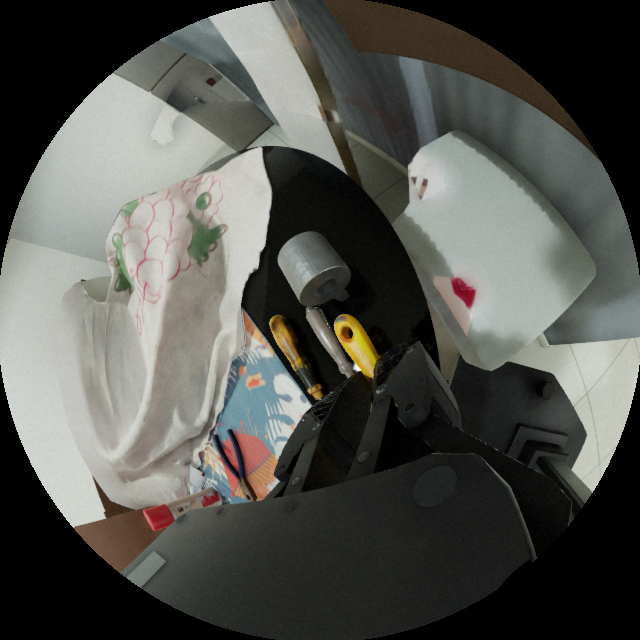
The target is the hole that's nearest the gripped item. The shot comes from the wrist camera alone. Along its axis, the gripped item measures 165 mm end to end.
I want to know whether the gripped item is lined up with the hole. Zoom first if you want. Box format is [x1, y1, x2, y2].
[260, 250, 400, 390]
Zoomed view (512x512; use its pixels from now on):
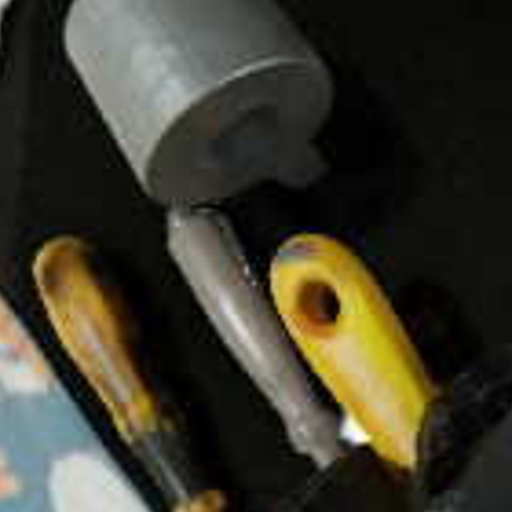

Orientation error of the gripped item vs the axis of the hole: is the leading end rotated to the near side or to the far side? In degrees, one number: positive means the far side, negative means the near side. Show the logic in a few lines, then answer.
If it were straight, the gripped item would be seen about 70° from end-on
It's seen about 68° from end-on
Its tail end leans 70 - 68 = 2° to the near side, so its leading end points to the far side
Final answer: 2

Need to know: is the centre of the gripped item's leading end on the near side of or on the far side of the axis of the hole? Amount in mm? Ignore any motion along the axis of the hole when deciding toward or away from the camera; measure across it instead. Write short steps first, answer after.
Leading end at [289, 241], hole at [241, 138]
Gap along the axis ≈ 25.5 mm
Pushed straight in, it lands at [229, 147]
Its miss has a component of 0.8 px to the far side
Scale that way ≈ 2.18 px/mm
Offset = 0.8 / 2.18 = 0.4 mm
Final answer: far side, 0.4 mm

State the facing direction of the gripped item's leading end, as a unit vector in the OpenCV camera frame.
[-0.47, -0.78, 0.41]

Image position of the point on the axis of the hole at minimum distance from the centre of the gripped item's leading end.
[303, 232]

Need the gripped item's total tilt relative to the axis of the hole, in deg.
2 degrees
